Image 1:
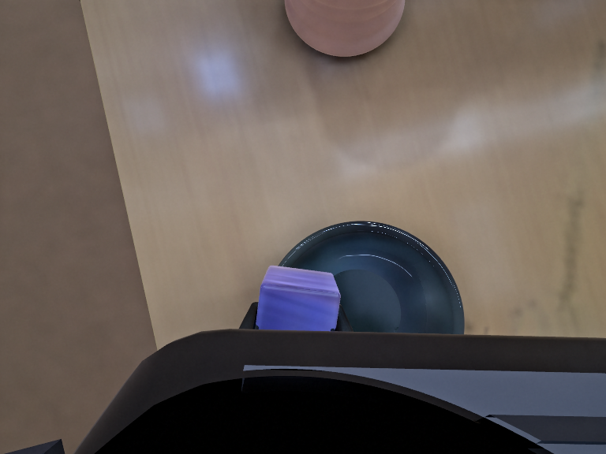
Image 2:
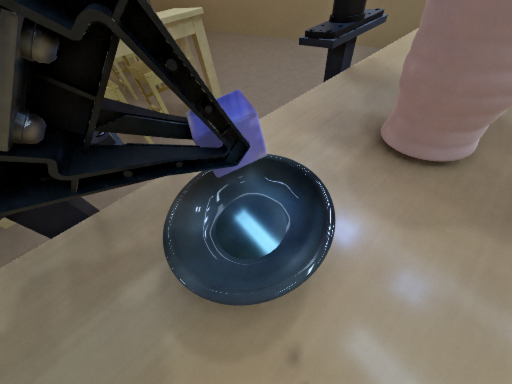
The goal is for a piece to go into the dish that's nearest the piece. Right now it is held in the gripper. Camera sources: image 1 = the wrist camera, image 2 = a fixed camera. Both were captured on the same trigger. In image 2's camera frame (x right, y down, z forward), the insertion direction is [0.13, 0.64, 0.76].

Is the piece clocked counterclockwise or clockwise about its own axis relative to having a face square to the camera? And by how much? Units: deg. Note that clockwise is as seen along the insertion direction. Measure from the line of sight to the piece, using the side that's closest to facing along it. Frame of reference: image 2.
1 deg counterclockwise
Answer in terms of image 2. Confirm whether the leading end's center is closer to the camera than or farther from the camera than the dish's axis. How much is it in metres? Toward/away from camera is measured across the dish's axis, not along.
0.0312 m farther
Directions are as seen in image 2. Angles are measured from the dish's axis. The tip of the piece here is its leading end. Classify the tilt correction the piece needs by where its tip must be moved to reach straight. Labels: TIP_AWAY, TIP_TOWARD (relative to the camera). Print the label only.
TIP_TOWARD
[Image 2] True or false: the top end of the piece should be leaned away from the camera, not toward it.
True
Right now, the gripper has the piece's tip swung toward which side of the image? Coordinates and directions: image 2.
Right
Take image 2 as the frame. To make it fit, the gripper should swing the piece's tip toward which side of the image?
Left
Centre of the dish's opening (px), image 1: (362, 322)
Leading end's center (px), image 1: (296, 304)
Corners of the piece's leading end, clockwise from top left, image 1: (268, 264), (333, 272), (323, 344), (259, 336)
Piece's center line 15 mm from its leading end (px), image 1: (295, 318)
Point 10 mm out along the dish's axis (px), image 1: (366, 328)
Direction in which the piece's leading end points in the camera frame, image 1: [-0.01, -0.11, 0.99]
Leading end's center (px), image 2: (236, 153)
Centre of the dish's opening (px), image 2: (245, 206)
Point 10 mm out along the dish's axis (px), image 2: (241, 195)
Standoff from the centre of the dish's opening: 0.0123 m
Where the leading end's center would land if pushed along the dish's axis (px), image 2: (240, 168)
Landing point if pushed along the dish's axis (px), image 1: (297, 298)
